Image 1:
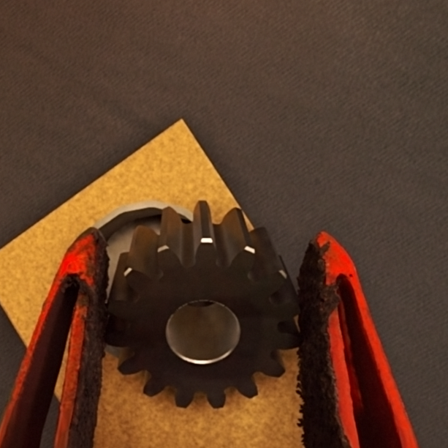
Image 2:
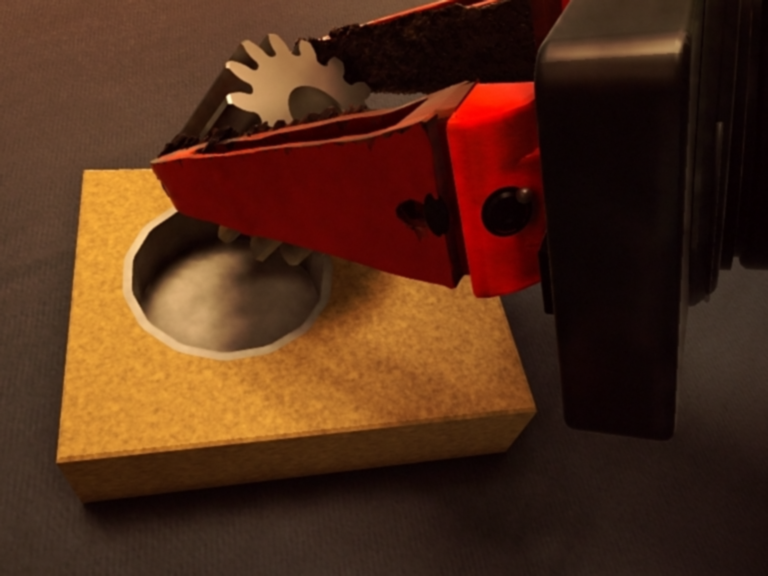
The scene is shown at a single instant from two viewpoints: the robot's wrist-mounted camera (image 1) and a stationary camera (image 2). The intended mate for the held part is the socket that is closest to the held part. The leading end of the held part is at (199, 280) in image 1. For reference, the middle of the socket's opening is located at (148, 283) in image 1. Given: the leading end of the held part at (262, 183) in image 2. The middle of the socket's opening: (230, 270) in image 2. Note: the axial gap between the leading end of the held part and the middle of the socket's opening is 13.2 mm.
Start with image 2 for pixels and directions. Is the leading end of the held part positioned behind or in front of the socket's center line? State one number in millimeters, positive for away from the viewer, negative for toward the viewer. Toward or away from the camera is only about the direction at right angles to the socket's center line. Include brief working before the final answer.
Image 2: leading end at (262, 183), socket at (230, 270)
Image 1: leading end at (199, 280), socket at (148, 283)
Let g be the gap along the axis, d the offset away from image 2's camera, and s the offset to the right in image 2
s ≈ 7.5 mm
In image 2 it looks 19.5 mm out along the axis: 0.6 g + 0.8 d - 0.03 s = 19.5
In image 1 it looks -13.1 mm out along the axis: 0.23 g - 0.84 d - 0.49 s = -13.1
Solving: g = 13.1 mm, d = 14.8 mm
So: +14.8
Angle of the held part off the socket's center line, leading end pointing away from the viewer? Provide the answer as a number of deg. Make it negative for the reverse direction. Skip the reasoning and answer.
+6
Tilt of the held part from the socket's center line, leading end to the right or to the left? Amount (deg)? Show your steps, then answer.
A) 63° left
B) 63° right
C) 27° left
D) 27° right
Leading end at (262, 183)
10 mm back along its center line: (284, 159)
If it were straight, that would be at (263, 151)
The difference has a component of 21.3 px to the right
At about 4.63 px/mm, that's 21.3 / 4.63 = 4.6 mm
Its back end leans asin(4.6 / 10) = 27° that way, so its leading end points to the left
So: C
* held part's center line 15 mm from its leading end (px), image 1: (201, 309)
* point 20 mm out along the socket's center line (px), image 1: (130, 283)
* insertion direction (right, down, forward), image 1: [0.18, -0.02, 0.98]
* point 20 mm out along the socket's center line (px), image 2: (228, 212)
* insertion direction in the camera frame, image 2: [-0.15, 0.58, 0.80]
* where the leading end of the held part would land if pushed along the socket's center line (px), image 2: (262, 221)
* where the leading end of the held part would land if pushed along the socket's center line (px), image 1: (205, 280)
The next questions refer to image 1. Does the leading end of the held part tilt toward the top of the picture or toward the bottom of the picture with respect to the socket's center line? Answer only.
up
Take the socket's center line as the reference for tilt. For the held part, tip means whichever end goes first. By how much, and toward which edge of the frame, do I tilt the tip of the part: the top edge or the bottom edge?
27° toward the bottom edge
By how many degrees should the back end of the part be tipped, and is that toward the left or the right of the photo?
8°, toward the left.
